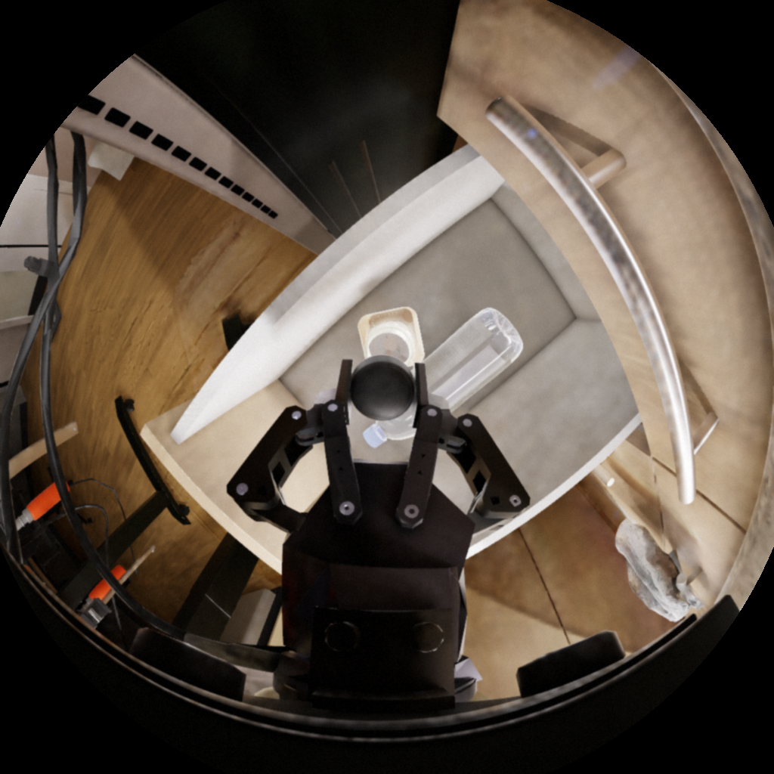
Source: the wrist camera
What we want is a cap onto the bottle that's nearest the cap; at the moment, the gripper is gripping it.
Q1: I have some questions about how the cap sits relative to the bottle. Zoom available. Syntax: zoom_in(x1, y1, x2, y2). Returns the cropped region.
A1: zoom_in(330, 320, 460, 450)
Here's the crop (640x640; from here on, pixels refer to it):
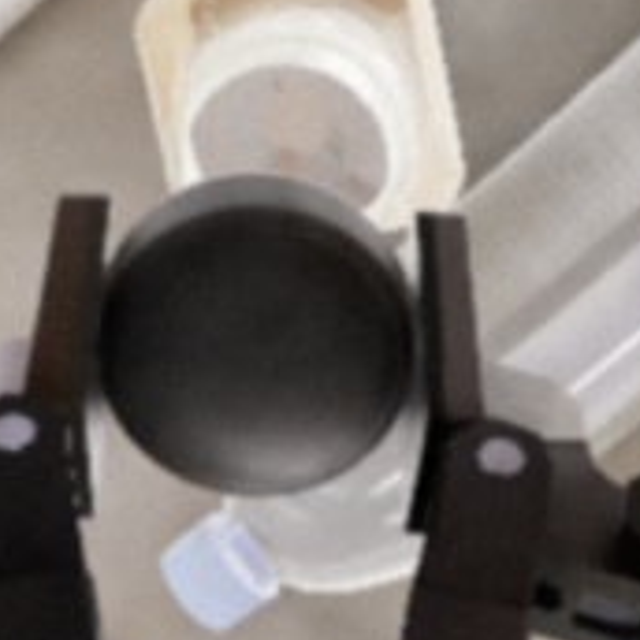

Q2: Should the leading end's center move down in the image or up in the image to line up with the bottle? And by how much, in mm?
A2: up, 15 mm

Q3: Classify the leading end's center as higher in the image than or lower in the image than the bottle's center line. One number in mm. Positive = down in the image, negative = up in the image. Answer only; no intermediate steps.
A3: 15

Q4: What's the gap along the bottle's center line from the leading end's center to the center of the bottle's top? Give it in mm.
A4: Unclear from nearly end-on: roughly 20 to 42 mm. A look from the side would help.

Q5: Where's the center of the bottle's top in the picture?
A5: (285, 168)

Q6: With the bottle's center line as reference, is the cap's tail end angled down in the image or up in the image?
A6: down

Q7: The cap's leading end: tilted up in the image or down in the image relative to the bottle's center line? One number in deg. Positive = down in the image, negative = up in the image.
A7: -5.8

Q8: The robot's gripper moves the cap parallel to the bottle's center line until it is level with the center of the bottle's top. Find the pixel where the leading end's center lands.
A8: (266, 266)

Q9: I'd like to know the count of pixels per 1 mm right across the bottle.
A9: 6.8

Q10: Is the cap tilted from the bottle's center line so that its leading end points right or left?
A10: left

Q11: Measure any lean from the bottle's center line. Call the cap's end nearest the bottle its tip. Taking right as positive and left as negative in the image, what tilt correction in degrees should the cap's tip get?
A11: 2.9°

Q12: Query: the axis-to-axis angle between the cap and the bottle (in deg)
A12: 6.5°
